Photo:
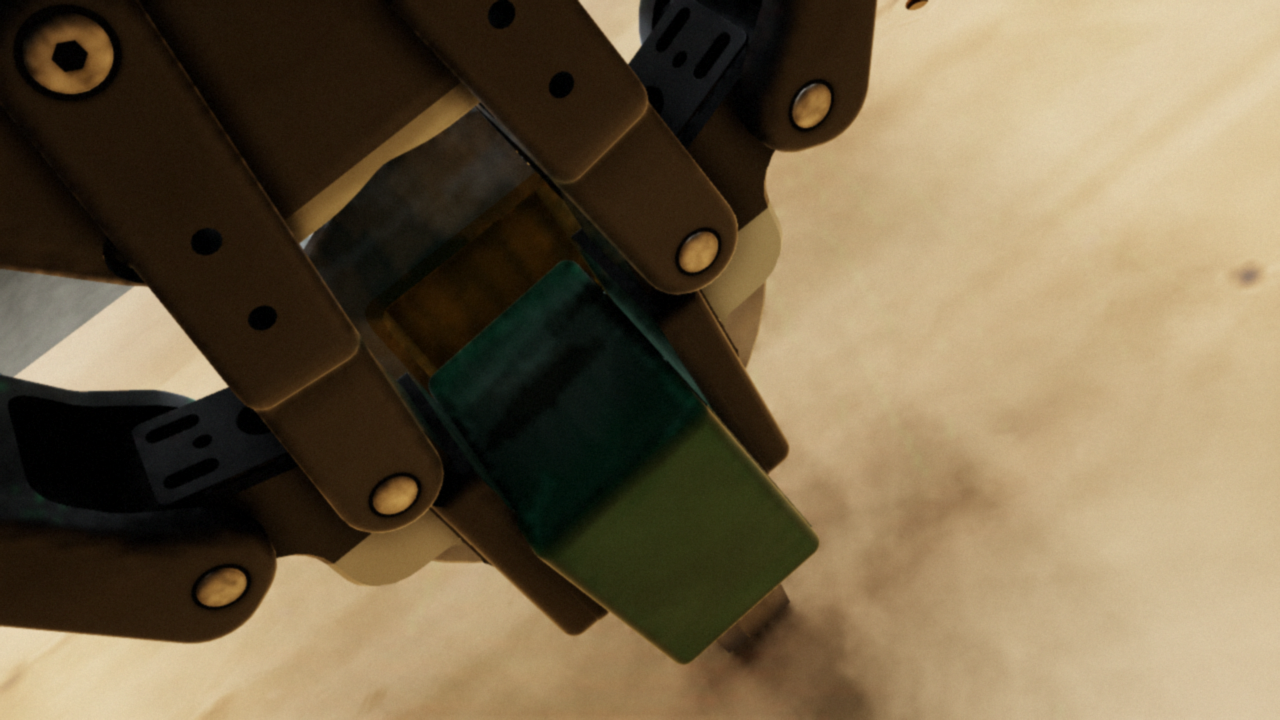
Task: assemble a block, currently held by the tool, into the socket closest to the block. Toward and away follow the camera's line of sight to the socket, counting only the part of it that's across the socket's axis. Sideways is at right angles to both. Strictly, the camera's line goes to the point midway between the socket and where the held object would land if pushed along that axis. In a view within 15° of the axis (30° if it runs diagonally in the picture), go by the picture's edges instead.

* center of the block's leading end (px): (566, 388)
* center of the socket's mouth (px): (541, 347)
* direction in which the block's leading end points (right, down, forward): [-0.48, -0.54, 0.69]
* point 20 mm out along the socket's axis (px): (602, 419)
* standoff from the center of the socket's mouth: 3.2 mm
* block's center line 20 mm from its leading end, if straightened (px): (629, 463)
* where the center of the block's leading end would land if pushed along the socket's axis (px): (557, 377)
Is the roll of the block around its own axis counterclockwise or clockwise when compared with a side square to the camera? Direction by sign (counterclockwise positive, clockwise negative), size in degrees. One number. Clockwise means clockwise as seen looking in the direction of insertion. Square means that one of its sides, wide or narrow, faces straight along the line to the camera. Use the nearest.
5
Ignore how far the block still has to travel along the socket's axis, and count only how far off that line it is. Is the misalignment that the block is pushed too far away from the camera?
Yes
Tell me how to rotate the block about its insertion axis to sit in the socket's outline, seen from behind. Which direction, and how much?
Clockwise, 5 degrees
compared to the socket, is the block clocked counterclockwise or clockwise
counterclockwise
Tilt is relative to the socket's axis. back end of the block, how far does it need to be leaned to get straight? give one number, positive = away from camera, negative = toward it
-5°
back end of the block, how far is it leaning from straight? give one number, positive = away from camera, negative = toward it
+5°
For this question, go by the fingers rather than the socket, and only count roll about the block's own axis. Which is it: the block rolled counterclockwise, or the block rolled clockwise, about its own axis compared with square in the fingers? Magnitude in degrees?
5 deg counterclockwise
